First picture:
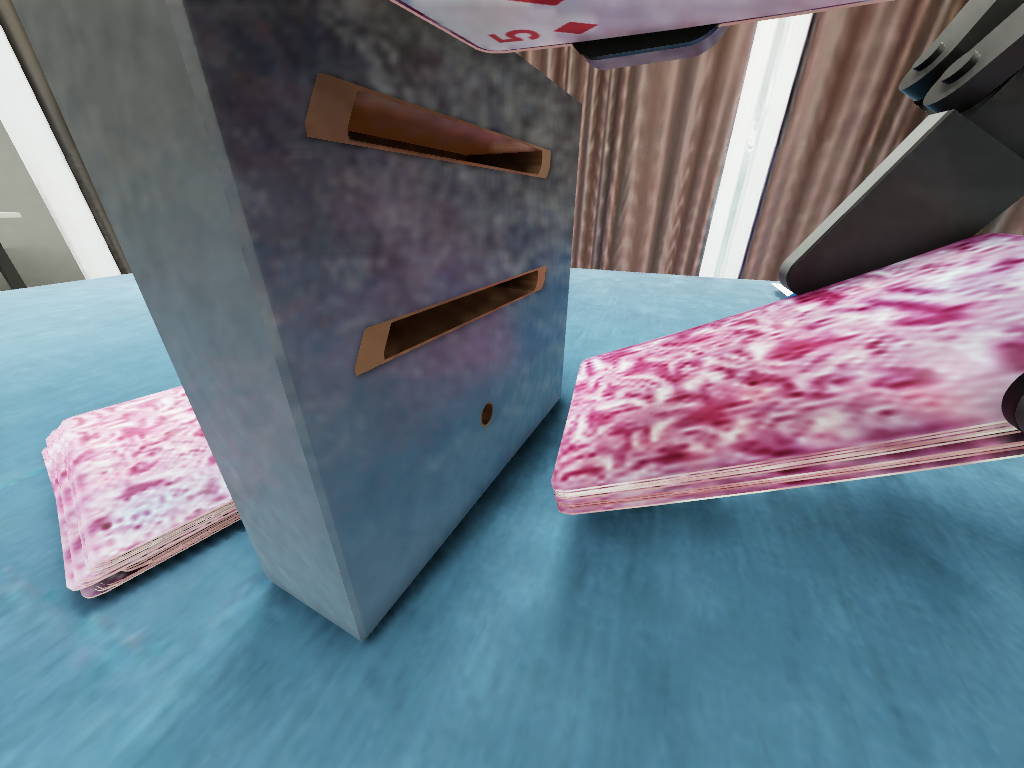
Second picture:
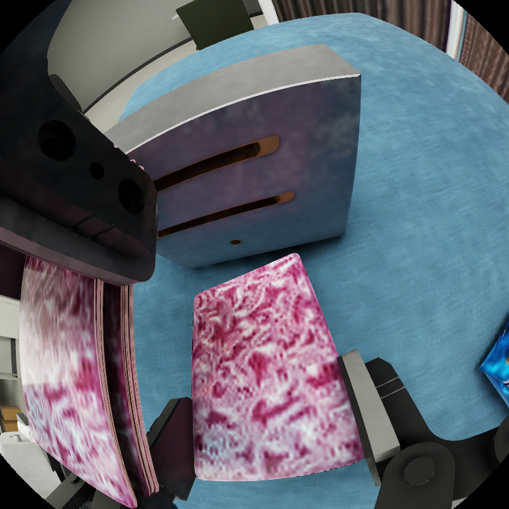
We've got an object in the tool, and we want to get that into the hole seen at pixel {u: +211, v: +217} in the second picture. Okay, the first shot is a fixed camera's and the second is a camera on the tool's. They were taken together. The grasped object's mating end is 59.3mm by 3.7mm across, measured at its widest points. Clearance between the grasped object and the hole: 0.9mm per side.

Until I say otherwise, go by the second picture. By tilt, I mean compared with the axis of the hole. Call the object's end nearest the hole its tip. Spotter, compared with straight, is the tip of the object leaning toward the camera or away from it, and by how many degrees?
Away from the camera, 27.9°

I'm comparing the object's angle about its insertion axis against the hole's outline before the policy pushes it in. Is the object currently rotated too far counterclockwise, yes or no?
Yes.

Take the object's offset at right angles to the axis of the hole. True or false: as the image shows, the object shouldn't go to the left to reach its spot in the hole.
False

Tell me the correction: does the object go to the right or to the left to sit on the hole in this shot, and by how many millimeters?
To the left, 12.1 millimeters

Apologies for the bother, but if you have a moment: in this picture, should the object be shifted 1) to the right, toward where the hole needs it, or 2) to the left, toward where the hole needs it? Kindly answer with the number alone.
2

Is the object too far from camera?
Yes

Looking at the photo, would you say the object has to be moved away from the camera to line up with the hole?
No

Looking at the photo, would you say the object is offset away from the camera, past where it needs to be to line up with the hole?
Yes
